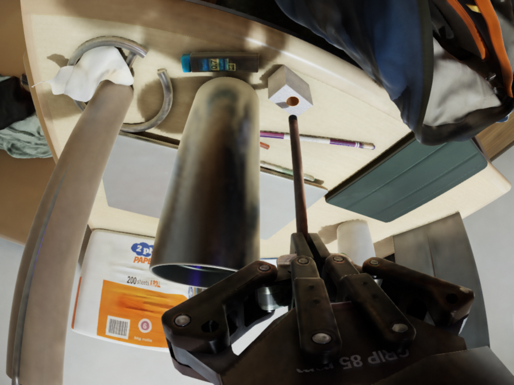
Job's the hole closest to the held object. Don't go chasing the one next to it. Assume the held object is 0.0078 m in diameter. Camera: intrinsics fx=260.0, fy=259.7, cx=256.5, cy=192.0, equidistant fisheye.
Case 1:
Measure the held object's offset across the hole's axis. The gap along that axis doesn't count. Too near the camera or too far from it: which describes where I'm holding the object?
Too far from it.
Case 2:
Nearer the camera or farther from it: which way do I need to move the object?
Nearer the camera.
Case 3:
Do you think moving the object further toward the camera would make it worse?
No
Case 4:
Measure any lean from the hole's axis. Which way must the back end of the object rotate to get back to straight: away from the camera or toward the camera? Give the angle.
Toward the camera, 3°
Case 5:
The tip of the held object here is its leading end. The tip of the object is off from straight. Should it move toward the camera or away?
away
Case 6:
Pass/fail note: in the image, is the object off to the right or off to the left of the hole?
Off to the left
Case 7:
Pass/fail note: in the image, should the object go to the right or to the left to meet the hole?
To the right
